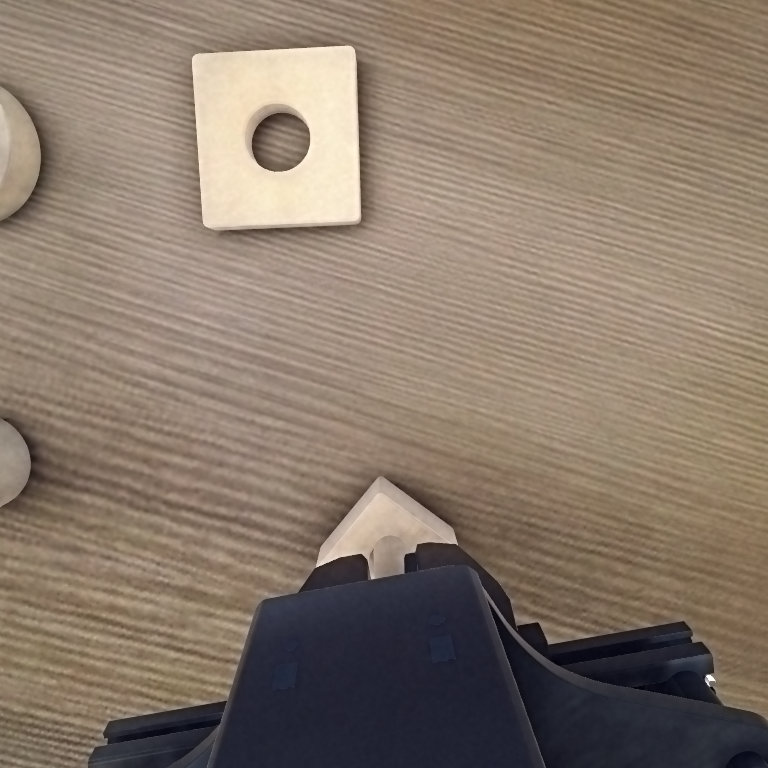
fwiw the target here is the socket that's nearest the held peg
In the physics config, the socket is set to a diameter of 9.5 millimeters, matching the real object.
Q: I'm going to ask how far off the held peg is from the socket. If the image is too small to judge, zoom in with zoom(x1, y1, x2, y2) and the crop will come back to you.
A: zoom(290, 490, 450, 650)
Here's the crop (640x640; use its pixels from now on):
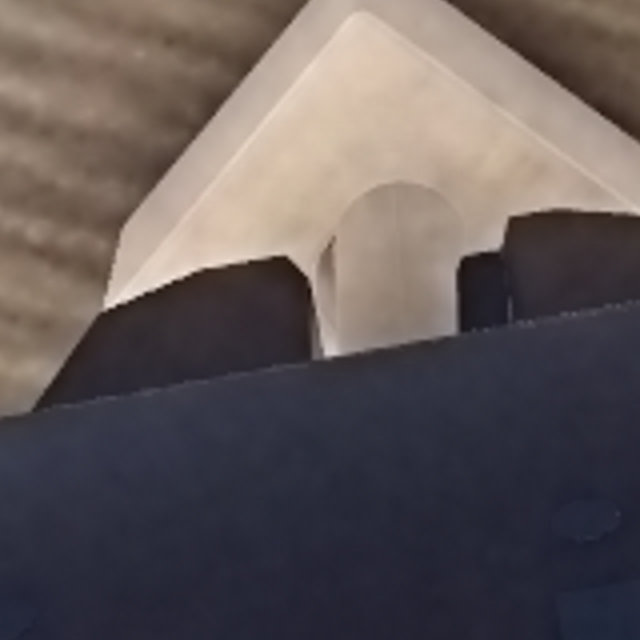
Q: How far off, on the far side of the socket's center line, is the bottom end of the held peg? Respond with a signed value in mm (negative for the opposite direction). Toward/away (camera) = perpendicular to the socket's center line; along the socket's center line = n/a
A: -7.1
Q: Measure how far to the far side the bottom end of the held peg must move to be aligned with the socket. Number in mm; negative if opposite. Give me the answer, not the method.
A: 7.1
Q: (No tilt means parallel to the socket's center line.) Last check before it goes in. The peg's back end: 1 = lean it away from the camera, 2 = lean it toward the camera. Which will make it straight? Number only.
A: 2
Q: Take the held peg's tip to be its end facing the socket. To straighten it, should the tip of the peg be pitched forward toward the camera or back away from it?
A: The tip should be pitched back away from the camera.
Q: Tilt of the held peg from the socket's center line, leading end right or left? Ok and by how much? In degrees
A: 1.5° left
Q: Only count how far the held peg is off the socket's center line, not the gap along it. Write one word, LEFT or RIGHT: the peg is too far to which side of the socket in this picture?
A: RIGHT
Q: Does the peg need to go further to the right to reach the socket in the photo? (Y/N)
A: N
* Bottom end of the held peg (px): (400, 239)
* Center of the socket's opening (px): (382, 286)
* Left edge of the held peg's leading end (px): (333, 242)
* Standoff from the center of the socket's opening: 9.1 mm
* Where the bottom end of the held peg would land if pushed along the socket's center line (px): (398, 189)
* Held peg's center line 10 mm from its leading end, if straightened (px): (402, 301)
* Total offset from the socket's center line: 7.2 mm
